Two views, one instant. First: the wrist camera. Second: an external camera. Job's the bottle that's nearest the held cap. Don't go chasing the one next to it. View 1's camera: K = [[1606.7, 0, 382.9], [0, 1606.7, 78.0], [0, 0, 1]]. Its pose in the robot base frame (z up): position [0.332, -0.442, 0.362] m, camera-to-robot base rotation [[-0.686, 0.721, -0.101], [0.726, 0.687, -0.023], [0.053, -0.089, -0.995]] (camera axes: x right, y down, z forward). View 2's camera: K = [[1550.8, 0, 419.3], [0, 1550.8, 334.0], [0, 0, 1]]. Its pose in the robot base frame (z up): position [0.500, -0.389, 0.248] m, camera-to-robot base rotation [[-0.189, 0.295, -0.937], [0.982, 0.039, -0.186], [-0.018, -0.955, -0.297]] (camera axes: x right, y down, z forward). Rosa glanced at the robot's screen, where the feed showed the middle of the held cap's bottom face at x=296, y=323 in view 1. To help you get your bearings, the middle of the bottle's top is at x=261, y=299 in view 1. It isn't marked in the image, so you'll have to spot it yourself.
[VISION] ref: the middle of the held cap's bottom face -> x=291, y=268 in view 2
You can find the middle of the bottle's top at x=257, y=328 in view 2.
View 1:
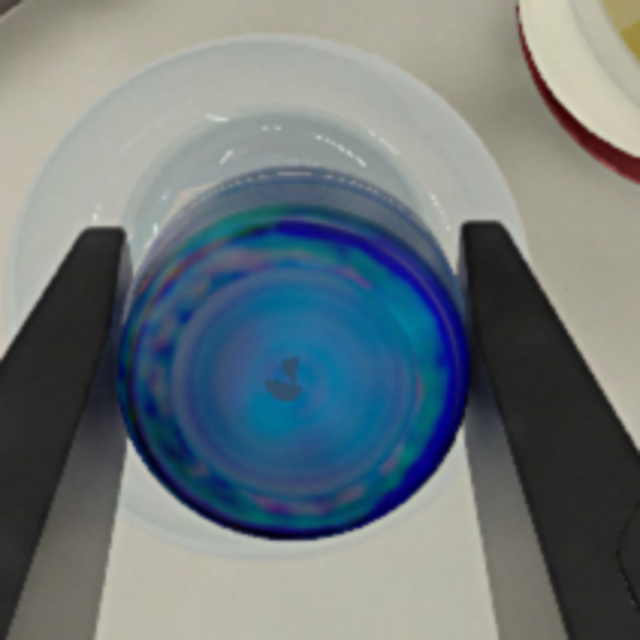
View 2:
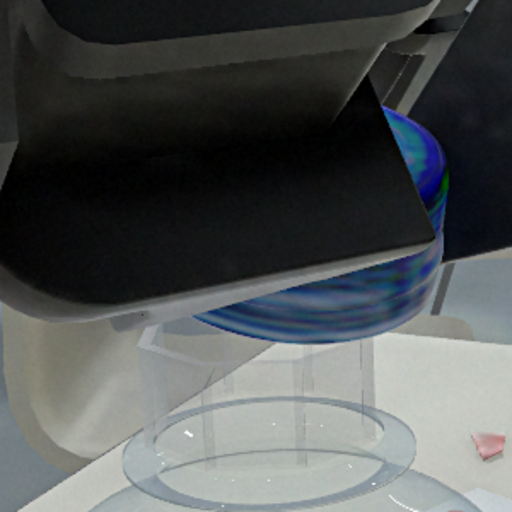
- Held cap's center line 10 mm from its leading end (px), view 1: x=294, y=360
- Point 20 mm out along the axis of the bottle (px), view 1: x=256, y=310
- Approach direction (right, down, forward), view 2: [0.02, 0.95, 0.30]
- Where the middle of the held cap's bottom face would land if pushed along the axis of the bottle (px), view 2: x=293, y=327
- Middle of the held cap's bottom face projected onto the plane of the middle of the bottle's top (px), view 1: x=296, y=319
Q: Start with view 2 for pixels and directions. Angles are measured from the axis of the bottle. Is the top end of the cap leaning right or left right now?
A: Right
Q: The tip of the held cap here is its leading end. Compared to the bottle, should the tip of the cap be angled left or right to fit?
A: Right.
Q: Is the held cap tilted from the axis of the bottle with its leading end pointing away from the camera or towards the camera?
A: Away
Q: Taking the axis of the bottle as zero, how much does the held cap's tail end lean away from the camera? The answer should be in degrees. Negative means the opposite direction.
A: -15.0
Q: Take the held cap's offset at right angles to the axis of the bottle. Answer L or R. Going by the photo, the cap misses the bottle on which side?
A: R
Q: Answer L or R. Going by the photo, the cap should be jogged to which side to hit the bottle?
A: L
